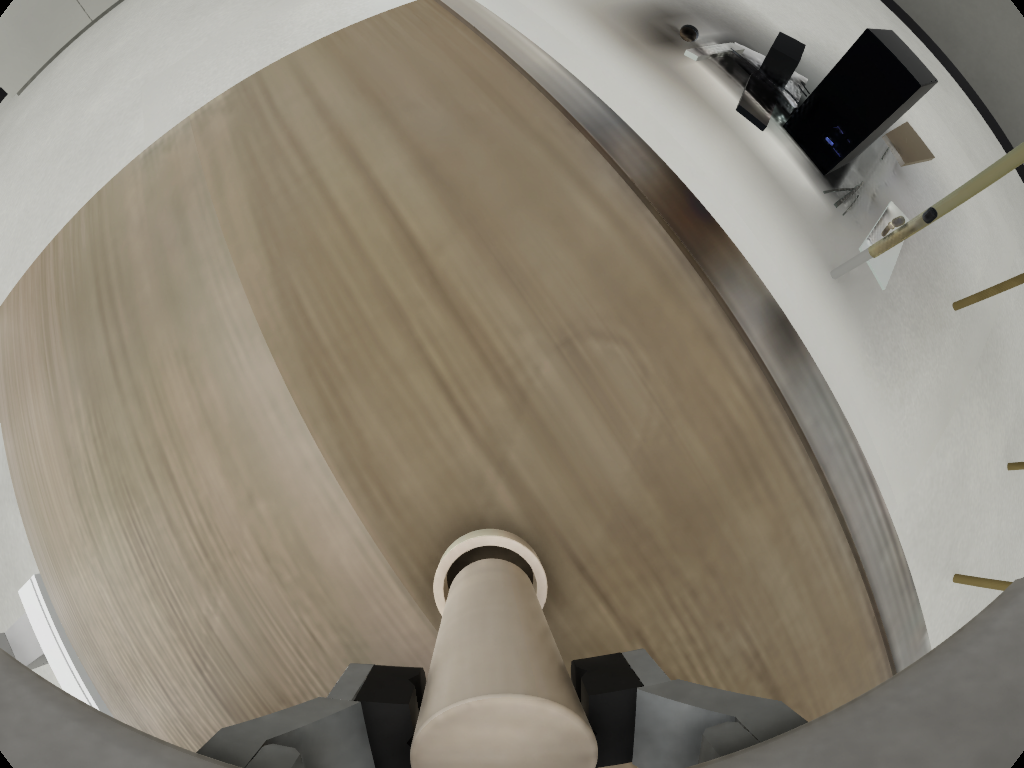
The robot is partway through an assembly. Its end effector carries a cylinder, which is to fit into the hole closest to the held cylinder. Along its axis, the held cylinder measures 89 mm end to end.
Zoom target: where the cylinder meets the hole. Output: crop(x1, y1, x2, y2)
crop(300, 388, 680, 768)
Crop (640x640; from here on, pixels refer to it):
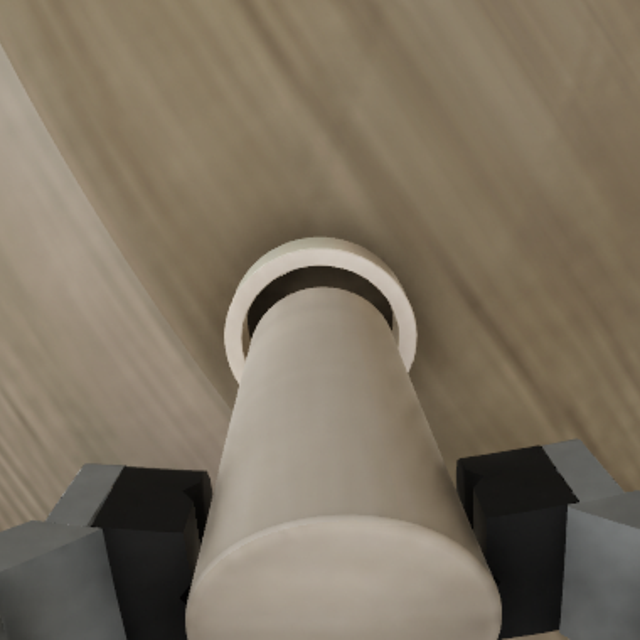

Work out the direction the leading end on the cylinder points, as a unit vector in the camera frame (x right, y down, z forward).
[-0.06, 0.15, 0.99]

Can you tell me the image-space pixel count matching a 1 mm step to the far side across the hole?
4.4

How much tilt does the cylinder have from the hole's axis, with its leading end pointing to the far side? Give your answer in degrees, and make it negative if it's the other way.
-1

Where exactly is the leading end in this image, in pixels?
(322, 354)

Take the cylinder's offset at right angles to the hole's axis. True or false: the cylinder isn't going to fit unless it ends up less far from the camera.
True

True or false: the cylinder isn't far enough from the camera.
False

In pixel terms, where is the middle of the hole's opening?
(320, 340)

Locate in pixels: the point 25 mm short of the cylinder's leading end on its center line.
(324, 400)

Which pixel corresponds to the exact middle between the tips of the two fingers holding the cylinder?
(335, 509)

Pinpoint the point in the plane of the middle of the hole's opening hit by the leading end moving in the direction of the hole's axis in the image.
(322, 348)

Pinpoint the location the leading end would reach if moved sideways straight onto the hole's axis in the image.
(320, 346)

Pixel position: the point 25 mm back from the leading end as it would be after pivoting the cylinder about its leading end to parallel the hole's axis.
(324, 399)
